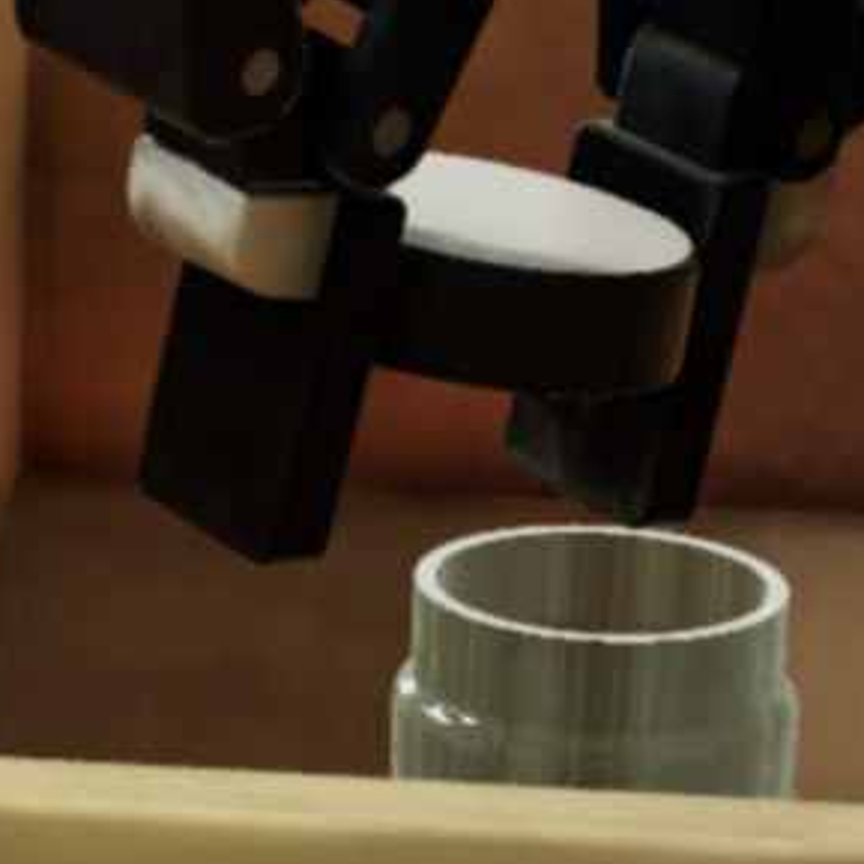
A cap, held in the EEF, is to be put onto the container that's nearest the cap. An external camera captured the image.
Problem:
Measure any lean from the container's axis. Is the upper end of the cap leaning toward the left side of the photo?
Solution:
No
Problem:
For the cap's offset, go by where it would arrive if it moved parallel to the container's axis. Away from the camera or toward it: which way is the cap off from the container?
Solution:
toward
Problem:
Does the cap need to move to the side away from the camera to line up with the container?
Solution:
Yes
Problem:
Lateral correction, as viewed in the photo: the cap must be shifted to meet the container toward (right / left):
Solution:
Right
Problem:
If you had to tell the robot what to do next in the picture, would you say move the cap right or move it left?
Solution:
I'd say move it right.
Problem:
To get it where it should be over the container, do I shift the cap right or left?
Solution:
right
